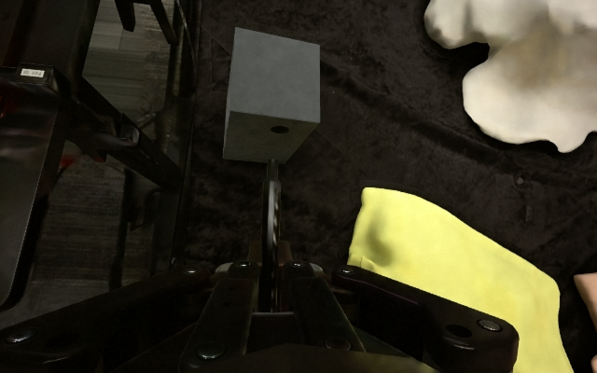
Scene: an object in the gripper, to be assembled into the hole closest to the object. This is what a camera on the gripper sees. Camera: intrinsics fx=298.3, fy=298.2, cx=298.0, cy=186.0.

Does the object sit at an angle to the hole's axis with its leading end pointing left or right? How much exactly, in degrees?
0.4° right
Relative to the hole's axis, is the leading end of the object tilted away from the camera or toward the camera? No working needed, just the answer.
Toward
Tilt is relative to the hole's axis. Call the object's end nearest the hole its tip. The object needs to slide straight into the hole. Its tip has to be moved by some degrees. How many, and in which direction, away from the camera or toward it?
4.2 degrees, away from the camera.
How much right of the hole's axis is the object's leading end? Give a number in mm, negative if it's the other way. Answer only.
-3
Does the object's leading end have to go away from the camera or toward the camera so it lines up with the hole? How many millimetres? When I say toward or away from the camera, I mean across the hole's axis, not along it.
2 mm away
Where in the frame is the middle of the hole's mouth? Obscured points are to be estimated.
(279, 129)
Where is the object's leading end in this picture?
(272, 160)
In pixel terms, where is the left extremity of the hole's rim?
(270, 129)
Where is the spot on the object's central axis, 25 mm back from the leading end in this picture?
(271, 204)
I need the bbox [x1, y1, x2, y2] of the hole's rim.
[270, 126, 289, 133]
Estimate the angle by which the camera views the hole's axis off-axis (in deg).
66.6
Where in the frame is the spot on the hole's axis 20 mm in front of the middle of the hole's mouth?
(279, 162)
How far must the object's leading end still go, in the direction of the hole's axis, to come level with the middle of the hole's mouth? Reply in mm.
19 mm
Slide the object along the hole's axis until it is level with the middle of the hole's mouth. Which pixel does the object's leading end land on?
(273, 128)
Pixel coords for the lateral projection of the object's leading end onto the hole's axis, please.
(279, 161)
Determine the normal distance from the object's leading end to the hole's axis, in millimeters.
4
